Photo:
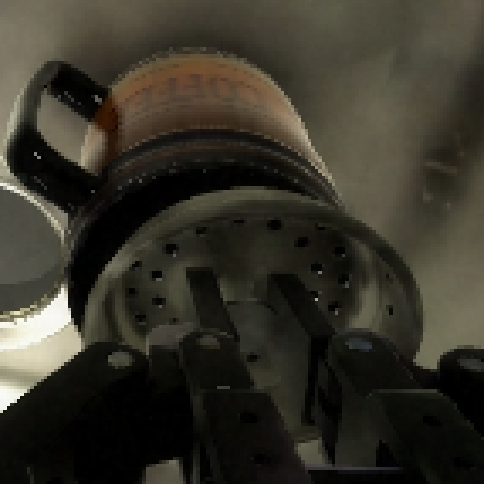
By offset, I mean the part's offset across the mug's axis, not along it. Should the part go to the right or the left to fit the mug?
It should go to the left.

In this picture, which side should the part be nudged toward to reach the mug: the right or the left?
It should be nudged toward the left.

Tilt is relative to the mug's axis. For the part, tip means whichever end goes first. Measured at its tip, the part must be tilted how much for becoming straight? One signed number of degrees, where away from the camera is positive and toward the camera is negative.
+4.2°

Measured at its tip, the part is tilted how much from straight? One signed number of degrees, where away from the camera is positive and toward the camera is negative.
-4.2°

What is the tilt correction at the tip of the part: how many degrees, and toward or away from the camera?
4.2° away from the camera

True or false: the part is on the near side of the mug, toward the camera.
True

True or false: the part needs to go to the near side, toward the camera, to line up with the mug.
False
